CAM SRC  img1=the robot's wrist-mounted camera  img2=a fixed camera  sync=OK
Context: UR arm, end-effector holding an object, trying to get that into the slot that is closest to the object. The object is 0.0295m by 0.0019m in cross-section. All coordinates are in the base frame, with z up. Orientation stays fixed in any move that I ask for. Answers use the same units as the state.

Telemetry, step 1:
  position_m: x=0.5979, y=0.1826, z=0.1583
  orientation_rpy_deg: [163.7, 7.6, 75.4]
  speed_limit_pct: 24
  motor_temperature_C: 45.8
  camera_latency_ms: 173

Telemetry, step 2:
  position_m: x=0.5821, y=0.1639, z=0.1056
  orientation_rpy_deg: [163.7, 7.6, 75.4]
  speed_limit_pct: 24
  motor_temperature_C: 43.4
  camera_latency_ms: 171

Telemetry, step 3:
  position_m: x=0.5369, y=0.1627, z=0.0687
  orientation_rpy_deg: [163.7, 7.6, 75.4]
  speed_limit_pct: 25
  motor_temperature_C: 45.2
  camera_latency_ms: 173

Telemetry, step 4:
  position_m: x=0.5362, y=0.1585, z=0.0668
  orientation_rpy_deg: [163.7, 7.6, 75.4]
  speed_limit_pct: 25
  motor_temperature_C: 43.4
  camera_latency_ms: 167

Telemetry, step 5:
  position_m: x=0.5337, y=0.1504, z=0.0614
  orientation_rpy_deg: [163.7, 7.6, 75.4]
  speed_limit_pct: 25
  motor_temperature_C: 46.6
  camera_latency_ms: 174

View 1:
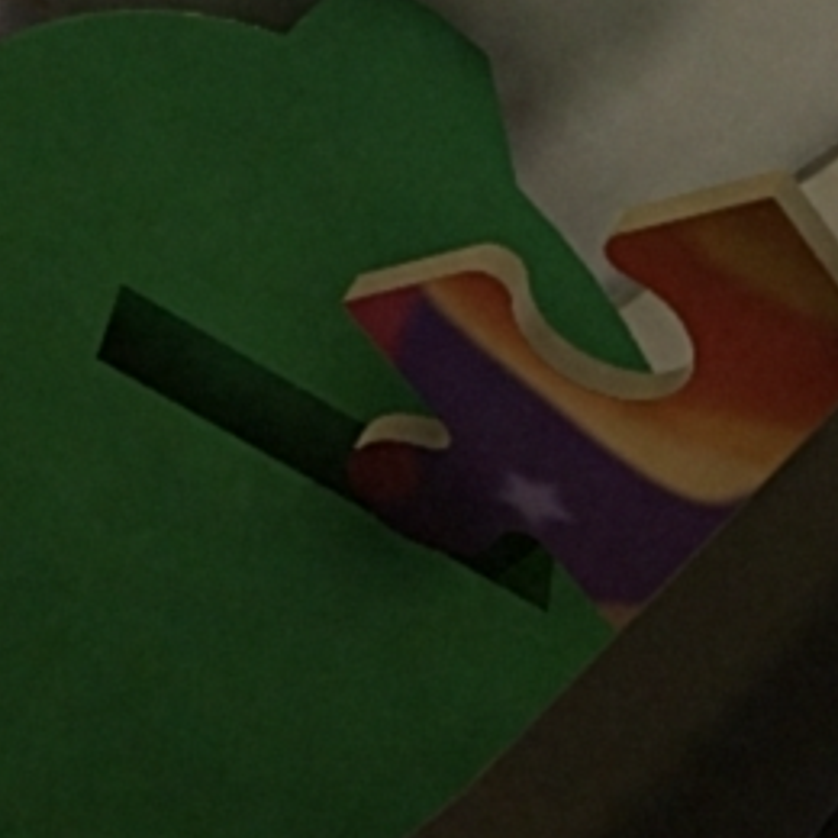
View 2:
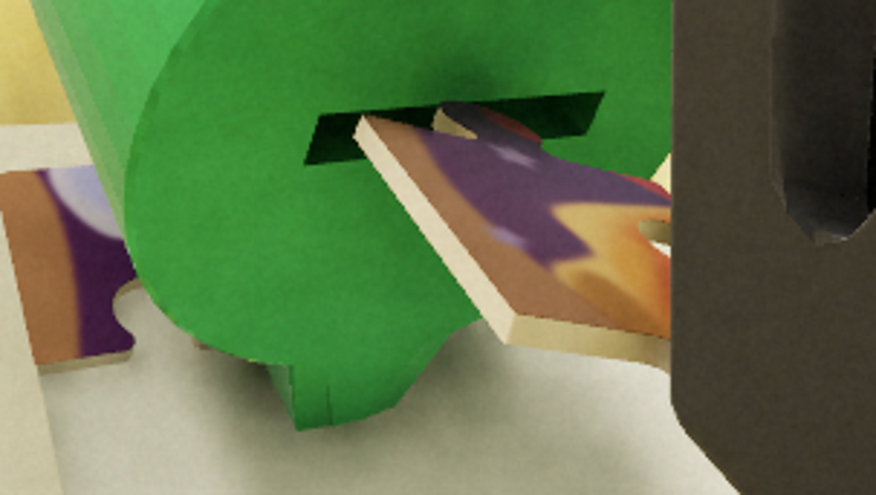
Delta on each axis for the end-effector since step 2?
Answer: x=-0.0484, y=-0.0135, z=-0.0442
